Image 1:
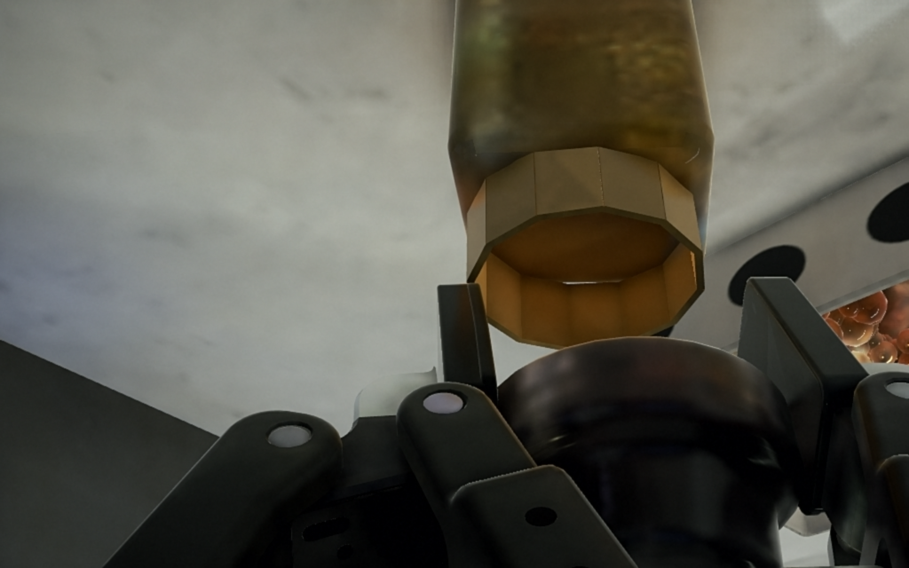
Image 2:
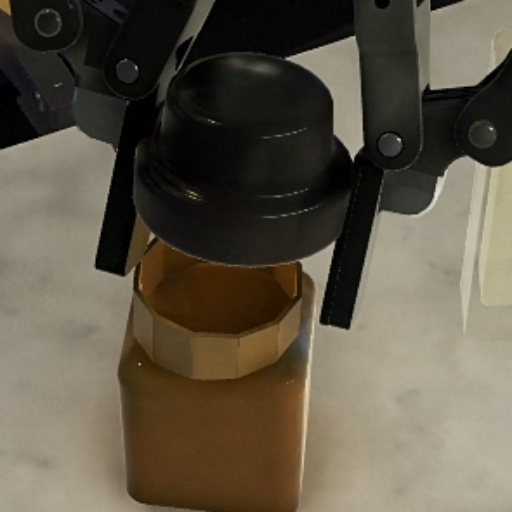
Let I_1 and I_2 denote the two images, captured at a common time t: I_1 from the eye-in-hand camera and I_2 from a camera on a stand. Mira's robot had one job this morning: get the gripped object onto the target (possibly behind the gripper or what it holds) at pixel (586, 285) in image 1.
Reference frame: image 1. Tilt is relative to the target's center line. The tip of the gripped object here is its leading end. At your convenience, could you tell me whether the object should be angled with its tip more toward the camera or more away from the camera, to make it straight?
Toward
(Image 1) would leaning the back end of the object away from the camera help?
yes
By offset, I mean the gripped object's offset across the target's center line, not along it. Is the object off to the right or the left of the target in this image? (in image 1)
The right
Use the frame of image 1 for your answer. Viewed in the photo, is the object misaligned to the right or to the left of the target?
Right
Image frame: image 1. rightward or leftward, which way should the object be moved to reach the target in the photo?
leftward
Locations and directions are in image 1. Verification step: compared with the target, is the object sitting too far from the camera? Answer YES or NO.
YES
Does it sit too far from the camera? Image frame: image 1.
Yes.
